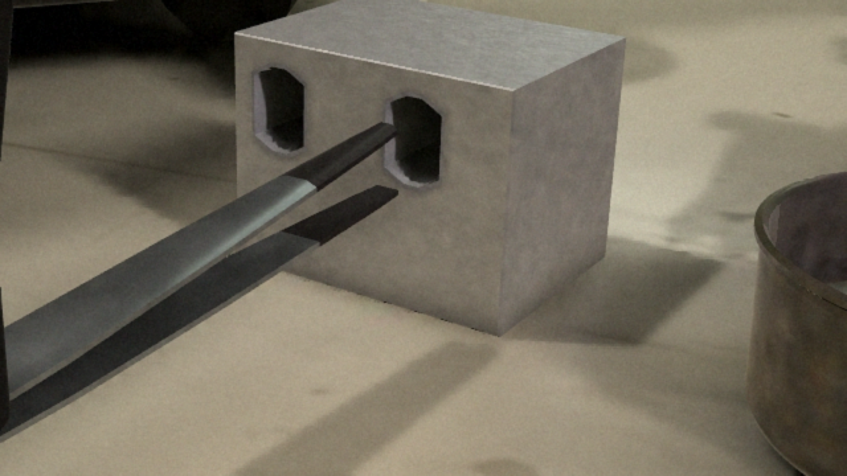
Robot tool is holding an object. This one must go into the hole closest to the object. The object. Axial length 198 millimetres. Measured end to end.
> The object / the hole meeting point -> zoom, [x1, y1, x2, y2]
[230, 0, 560, 330]
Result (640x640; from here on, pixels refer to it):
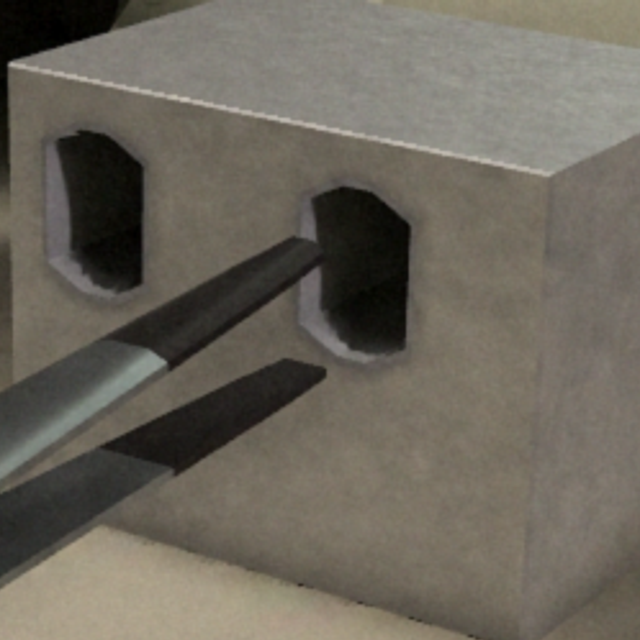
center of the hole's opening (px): (353, 275)
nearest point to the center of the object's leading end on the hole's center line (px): (283, 308)
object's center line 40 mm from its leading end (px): (67, 448)
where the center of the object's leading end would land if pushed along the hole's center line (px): (374, 276)

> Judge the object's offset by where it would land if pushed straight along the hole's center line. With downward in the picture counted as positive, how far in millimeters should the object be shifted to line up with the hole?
-1 mm

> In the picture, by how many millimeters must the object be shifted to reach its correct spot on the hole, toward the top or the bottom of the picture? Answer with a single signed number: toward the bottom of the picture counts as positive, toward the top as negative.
-1 mm

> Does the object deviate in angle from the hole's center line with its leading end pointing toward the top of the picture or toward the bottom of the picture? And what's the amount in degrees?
up, 3 degrees

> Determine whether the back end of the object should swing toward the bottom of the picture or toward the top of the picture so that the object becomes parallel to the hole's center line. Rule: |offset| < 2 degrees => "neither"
up

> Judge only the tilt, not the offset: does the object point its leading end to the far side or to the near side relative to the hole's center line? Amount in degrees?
near side, 2 degrees

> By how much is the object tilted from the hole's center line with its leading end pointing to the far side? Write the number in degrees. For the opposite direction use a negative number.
-2

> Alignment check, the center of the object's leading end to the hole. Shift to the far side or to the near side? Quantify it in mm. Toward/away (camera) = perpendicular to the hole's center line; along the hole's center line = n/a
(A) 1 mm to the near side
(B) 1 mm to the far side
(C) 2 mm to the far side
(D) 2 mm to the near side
C
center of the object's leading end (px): (304, 310)
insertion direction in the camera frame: [0.52, -0.31, 0.79]
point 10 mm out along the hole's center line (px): (303, 298)
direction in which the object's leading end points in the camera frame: [0.53, -0.37, 0.77]
